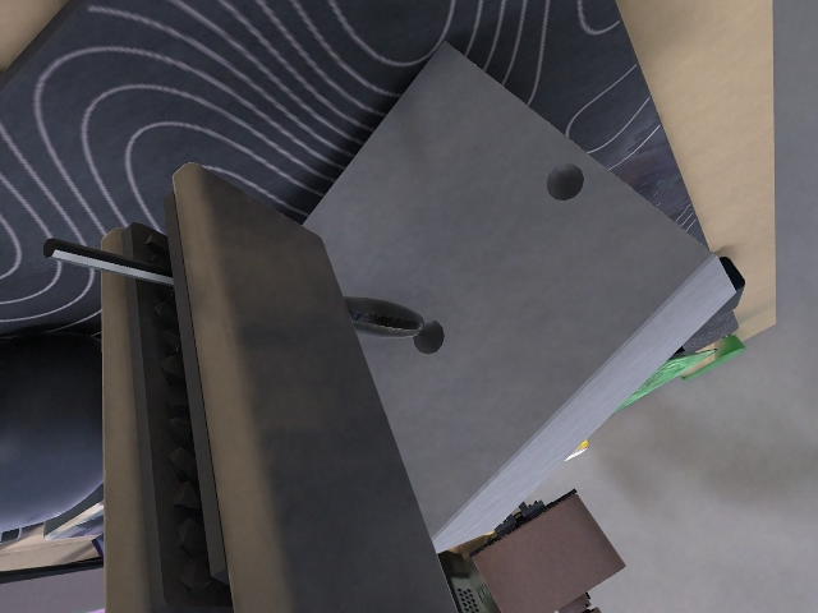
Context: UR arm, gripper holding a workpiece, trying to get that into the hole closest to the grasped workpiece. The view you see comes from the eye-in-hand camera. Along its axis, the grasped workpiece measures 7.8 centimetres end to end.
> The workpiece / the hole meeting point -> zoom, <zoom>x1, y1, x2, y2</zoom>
<zoom>300, 240, 520, 460</zoom>
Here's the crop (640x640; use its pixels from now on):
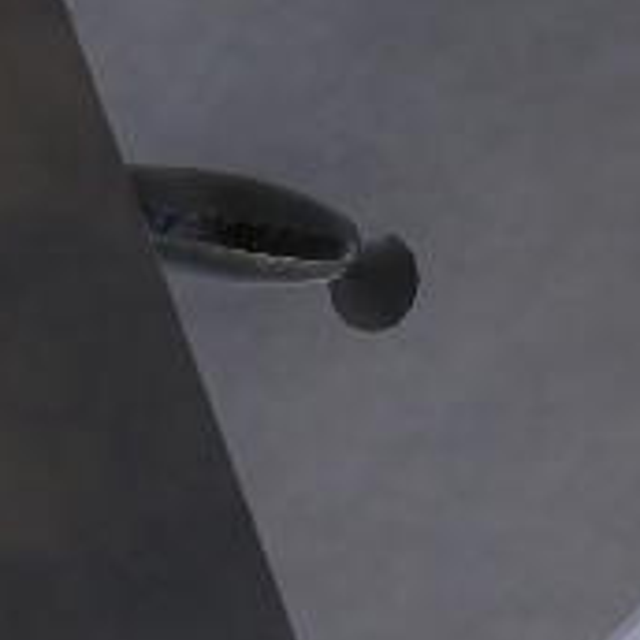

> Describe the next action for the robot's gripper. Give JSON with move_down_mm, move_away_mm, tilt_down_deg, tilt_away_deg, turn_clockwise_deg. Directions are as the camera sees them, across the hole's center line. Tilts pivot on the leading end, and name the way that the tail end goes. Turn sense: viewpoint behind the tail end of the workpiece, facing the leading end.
{"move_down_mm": 1.9, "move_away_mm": 3.0, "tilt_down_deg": -1, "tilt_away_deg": 0, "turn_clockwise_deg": 0}

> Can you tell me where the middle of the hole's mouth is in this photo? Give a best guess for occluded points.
(373, 281)

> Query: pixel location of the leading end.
(329, 245)

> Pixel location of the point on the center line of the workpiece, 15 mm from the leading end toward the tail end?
(214, 223)

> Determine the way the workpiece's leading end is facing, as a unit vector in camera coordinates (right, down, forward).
[0.49, 0.11, 0.86]

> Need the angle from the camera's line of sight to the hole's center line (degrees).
29

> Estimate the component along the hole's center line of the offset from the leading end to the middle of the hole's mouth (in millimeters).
12.7

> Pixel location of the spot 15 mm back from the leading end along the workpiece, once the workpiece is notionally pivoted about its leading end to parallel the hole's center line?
(213, 220)

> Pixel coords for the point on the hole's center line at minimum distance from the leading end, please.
(288, 265)

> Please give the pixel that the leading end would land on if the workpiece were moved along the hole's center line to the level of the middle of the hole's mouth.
(411, 263)
